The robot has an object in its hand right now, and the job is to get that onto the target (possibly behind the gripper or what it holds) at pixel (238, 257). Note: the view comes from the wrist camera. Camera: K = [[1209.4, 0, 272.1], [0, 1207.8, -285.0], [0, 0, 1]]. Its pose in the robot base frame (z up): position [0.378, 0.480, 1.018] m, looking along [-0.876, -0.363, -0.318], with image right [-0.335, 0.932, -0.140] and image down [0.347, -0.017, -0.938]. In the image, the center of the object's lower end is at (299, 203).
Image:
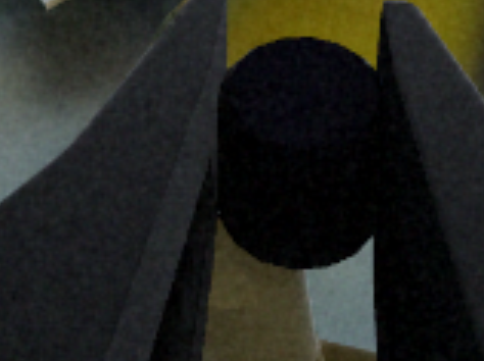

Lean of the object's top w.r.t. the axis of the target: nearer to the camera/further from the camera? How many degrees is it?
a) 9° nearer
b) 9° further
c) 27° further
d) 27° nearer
a
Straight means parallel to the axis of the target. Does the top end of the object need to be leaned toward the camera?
No
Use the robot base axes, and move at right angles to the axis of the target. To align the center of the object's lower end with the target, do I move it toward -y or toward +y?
-y
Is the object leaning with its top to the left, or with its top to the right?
Top to the right
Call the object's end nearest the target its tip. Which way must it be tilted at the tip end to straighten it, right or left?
right
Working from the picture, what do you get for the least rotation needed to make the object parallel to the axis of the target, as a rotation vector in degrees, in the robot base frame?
[12, -4, 0]
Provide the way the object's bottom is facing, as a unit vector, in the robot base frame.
[-0.07, -0.20, -0.98]
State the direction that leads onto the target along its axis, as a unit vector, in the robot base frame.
[0.00, 0.00, -1.00]
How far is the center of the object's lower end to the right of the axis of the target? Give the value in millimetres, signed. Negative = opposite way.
+6
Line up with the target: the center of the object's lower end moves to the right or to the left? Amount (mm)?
left, 6 mm
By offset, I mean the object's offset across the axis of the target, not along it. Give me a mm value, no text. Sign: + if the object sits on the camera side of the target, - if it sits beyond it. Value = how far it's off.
-2
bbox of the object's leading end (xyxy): [217, 140, 382, 274]
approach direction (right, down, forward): [0.14, 0.94, 0.32]
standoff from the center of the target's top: 3 mm
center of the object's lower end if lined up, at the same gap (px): (234, 235)
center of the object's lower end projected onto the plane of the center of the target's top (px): (302, 226)
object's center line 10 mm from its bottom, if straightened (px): (284, 112)
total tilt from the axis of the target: 12°
